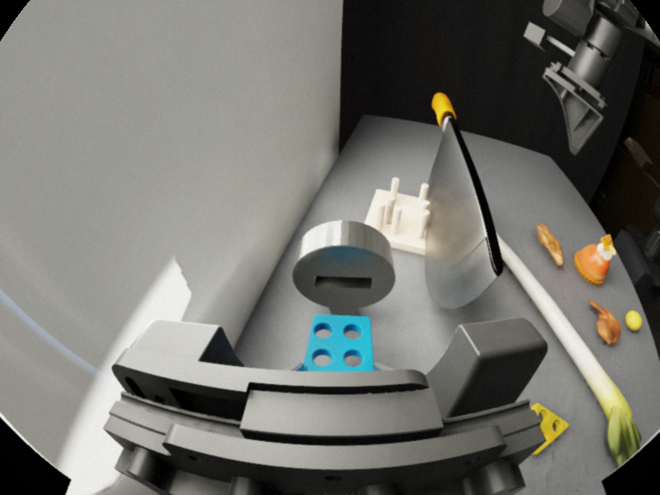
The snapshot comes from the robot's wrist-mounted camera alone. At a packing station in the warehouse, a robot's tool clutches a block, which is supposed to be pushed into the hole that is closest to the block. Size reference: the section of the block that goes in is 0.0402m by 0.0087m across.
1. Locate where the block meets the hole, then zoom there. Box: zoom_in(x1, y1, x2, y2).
zoom_in(260, 240, 420, 400)
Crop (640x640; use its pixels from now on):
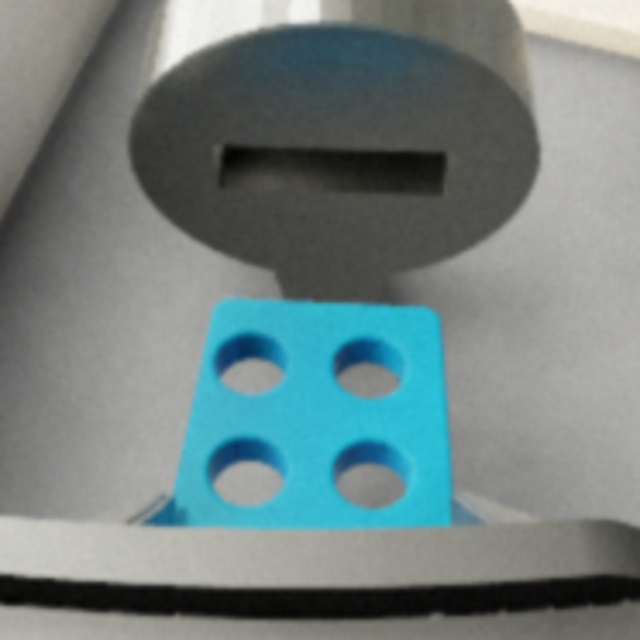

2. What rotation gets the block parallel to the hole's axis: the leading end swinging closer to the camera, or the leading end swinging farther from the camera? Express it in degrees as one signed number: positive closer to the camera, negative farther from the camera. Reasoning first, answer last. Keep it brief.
If it were straight, the block would be seen about 60° from end-on
It's seen about 55° from end-on
Its rear end leans 60 - 55 = 5° closer to the camera, so its leading end points farther from the camera
Final answer: 5

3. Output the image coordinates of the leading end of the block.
[325, 314]

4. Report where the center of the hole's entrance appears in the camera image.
[333, 171]

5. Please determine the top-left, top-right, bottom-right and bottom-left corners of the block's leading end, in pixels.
[217, 295], [434, 302], [429, 330], [220, 324]

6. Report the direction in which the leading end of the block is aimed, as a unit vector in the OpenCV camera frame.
[0.06, -0.64, 0.77]

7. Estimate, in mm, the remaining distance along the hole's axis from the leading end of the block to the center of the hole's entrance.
29.5 mm

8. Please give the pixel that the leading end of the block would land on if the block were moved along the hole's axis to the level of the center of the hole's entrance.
[331, 179]

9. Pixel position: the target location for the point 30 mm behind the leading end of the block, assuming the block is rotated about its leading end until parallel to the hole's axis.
[316, 473]
